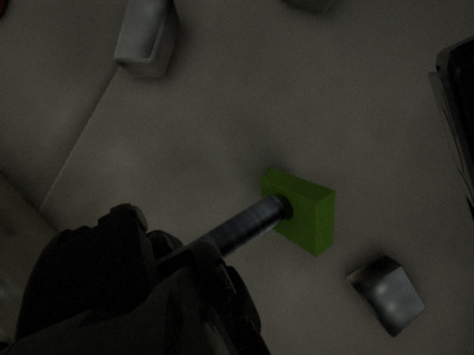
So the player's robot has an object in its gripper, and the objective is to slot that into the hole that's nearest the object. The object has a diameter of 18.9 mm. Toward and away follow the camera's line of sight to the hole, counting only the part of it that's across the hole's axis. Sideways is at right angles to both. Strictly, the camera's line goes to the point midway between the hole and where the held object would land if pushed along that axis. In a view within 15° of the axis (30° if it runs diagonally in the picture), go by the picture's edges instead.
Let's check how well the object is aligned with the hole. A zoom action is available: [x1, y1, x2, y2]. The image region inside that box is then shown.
[180, 150, 300, 270]
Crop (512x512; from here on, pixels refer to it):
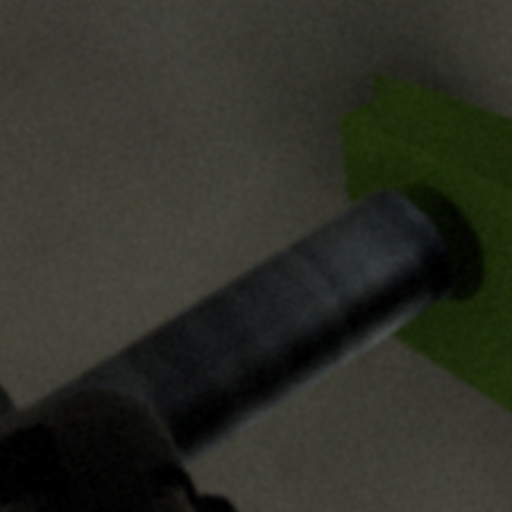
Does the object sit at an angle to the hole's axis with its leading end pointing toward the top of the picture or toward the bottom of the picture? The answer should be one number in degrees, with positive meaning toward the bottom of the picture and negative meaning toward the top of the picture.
-3
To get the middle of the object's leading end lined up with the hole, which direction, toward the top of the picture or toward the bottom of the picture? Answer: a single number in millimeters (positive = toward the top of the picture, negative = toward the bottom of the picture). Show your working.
Leading end at (420, 236), hole at (436, 242)
Gap along the axis ≈ 3.5 mm
Pushed straight in, it lands at (437, 227)
Its miss has a component of 12.8 px toward the top of the picture
Scale that way ≈ 6.6 px/mm
Offset = 12.8 / 6.6 = 1.9 mm
Answer: -1.9
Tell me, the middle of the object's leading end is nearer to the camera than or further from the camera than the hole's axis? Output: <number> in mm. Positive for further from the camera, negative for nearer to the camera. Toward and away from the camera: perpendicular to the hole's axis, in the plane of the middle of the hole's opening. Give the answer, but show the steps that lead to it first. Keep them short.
Leading end at (420, 236), hole at (436, 242)
Gap along the axis ≈ 3.5 mm
Pushed straight in, it lands at (437, 227)
Its miss has a component of 8.4 px nearer to the camera
Scale that way ≈ 3.73 px/mm
Offset = 8.4 / 3.73 = 2.3 mm
Answer: -2.3
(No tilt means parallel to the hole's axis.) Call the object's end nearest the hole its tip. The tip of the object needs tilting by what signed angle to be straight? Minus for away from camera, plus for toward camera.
-10°
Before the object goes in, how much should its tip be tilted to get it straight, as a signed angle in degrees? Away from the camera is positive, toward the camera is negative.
+10°
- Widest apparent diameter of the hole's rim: 129 px
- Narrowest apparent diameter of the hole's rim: 72 px
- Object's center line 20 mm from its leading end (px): (314, 304)
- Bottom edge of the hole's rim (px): (470, 299)
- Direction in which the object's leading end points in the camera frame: [0.83, -0.46, 0.32]
